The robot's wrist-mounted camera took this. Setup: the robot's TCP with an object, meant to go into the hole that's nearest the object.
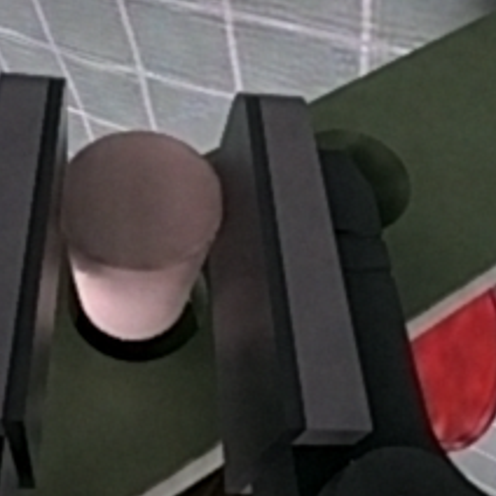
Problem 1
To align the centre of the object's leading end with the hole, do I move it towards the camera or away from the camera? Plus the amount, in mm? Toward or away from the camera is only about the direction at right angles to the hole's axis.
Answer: away, 1.8 mm
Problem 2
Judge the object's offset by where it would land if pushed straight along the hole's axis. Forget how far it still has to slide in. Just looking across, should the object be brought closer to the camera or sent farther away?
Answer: farther away
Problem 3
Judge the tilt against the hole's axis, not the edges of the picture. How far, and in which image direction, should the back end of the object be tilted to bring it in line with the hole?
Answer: 2° to the left
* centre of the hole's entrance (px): [137, 294]
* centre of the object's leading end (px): [133, 290]
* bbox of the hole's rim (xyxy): [67, 233, 207, 362]
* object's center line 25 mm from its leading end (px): [139, 202]
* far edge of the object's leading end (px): [133, 244]
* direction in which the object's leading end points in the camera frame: [-0.06, 0.49, 0.87]
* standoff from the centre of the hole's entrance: 5.3 mm
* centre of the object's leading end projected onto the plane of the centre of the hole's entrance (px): [133, 304]
